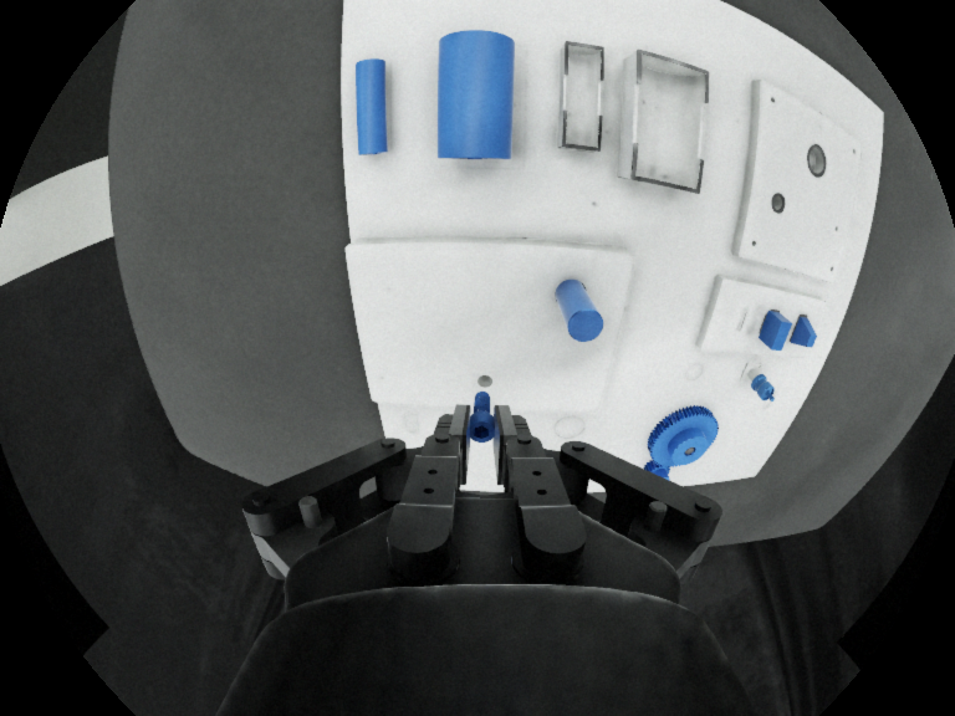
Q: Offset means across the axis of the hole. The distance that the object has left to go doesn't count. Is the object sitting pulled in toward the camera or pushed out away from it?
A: Pulled in toward the camera, 9.1 mm.
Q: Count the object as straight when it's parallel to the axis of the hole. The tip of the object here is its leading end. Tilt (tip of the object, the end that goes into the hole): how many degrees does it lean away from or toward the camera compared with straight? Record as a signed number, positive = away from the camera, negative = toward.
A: 6°
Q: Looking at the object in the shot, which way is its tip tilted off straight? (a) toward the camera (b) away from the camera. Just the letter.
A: b
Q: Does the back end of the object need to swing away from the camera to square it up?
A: Yes
